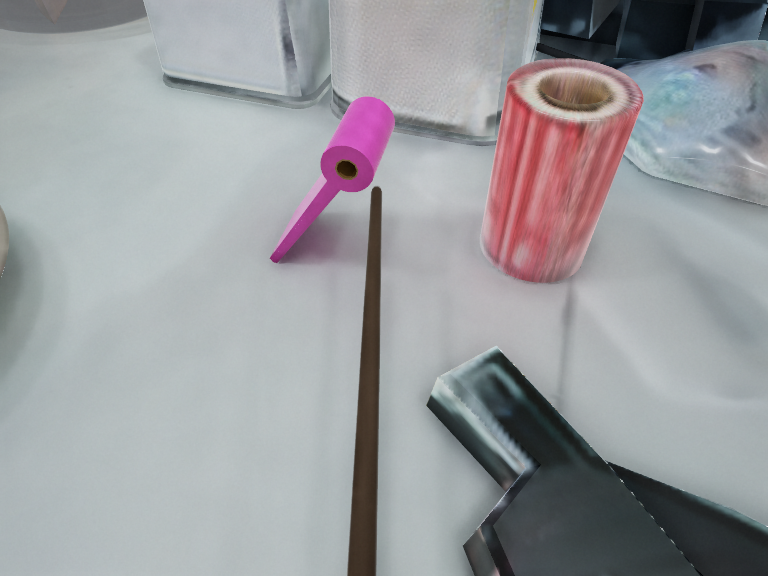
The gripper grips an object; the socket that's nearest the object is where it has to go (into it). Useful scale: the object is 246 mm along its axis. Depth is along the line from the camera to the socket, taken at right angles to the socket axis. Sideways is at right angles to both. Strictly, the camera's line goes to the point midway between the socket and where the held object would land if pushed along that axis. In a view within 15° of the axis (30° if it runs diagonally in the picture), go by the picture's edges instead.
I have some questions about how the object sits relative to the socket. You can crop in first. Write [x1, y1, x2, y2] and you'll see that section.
[310, 90, 450, 230]
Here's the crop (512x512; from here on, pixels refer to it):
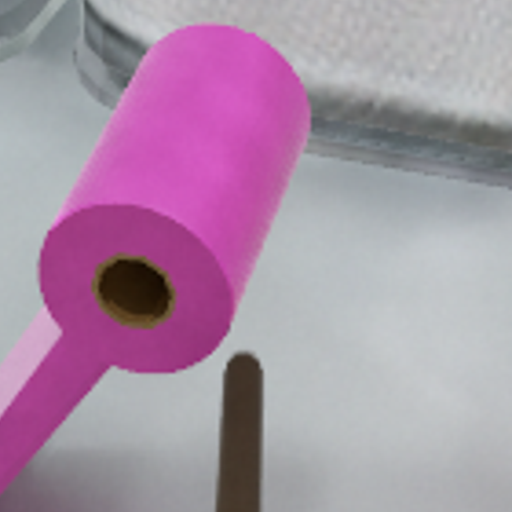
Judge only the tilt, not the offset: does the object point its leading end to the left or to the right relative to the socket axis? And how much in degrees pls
Left, 13°
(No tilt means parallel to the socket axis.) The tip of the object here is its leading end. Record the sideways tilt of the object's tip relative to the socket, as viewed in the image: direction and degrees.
Left, 13°
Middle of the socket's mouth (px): (133, 291)
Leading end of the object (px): (243, 360)
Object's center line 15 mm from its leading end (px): (239, 467)
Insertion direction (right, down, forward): [0.22, -0.71, 0.66]
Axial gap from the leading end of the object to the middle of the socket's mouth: 8.2 mm
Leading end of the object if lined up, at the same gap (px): (112, 337)
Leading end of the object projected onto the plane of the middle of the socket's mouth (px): (262, 314)
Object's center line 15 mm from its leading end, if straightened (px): (207, 452)
